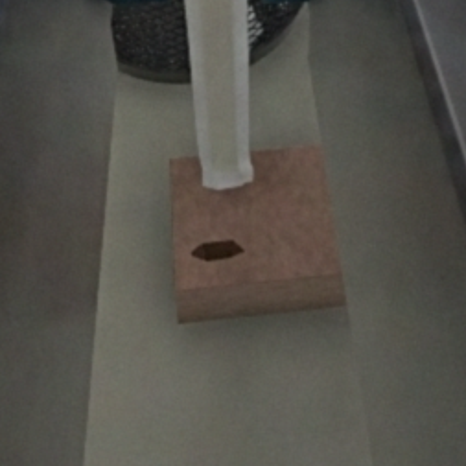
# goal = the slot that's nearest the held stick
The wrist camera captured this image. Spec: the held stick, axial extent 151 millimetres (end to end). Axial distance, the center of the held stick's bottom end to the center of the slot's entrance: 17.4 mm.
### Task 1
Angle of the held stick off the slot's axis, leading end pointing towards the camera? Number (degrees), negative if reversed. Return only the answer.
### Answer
0
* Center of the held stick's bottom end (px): [227, 182]

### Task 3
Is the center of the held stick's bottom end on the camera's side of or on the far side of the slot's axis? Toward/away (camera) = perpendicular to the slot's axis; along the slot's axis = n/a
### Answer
Far side

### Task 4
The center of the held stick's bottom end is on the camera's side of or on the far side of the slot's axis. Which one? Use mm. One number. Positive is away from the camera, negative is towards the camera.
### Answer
5.4
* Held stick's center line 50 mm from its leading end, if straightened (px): [224, 40]

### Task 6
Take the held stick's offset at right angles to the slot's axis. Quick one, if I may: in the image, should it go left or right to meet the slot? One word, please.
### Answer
left

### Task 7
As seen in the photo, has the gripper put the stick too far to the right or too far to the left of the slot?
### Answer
It has put it too far to the right.
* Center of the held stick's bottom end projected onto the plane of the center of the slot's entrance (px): [228, 221]
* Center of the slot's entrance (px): [217, 250]
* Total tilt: 1°
